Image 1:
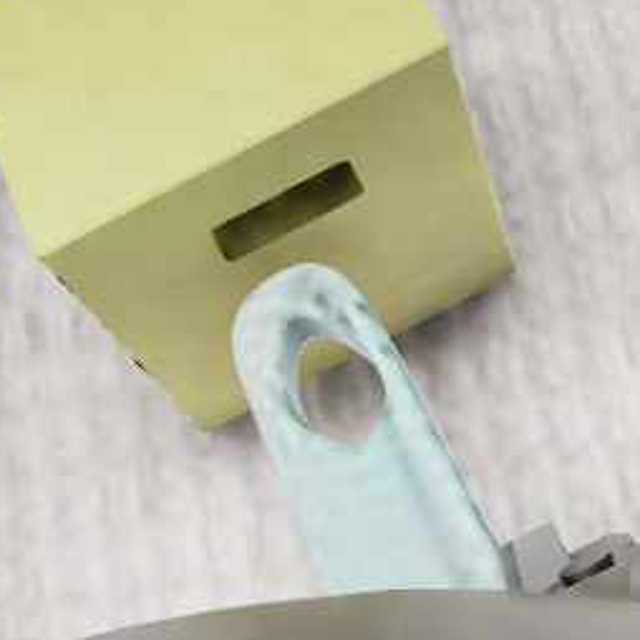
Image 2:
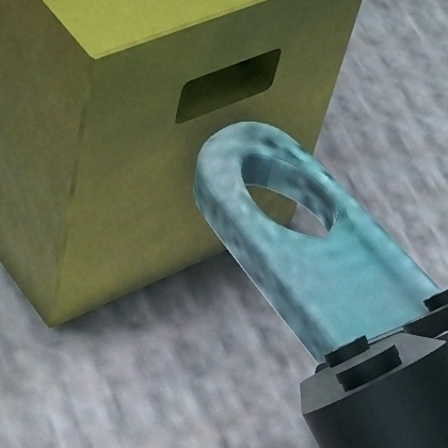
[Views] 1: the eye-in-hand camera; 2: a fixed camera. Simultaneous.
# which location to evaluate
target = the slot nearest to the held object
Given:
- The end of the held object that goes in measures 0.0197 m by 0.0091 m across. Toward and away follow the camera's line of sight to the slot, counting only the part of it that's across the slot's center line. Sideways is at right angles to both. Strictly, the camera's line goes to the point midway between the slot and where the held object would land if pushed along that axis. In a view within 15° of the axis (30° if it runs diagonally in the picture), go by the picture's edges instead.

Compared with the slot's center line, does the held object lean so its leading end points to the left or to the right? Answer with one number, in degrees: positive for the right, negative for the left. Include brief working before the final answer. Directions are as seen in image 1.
Leading end at (283, 284)
30 mm back along its center line: (374, 479)
If it were straight, that would be at (377, 479)
The difference has a component of 3.3 px to the left
At about 8.16 px/mm, that's 3.3 / 8.16 = 0.4 mm
Its back end leans asin(0.4 / 30) = 1° that way, so its leading end points to the right
So: 1
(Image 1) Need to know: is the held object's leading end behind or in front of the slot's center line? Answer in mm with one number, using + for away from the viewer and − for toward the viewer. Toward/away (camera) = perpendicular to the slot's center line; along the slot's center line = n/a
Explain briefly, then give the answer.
Image 1: leading end at (283, 284), slot at (287, 212)
Image 2: leading end at (221, 142), slot at (228, 86)
Let g be the gap along the axis, d the offset away from image 1's camera, and s the offset to the right in image 1
s ≈ -4.6 mm
In image 1 it looks 8.2 mm out along the axis: 0.86 g + 0.51 d + 0.01 s = 8.2
In image 2 it looks -7.2 mm across the axis (right is positive): -0.64 d + 0.77 s = -7.2
Solving: g = 6.2 mm, d = 5.7 mm
So: 5.7
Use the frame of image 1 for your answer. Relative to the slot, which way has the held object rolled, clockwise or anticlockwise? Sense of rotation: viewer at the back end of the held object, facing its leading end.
Anticlockwise
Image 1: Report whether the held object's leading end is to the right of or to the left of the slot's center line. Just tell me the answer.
Left
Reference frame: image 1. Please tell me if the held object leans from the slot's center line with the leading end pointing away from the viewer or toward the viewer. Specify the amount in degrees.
Away, 1°
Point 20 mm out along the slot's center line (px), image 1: (349, 337)
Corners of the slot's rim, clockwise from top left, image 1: (205, 232), (349, 157), (365, 192), (228, 264)
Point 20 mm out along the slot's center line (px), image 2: (300, 165)
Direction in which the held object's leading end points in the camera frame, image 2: [-0.58, -0.66, 0.49]
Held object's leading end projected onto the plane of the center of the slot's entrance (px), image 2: (199, 118)
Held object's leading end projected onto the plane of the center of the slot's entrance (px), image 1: (265, 247)
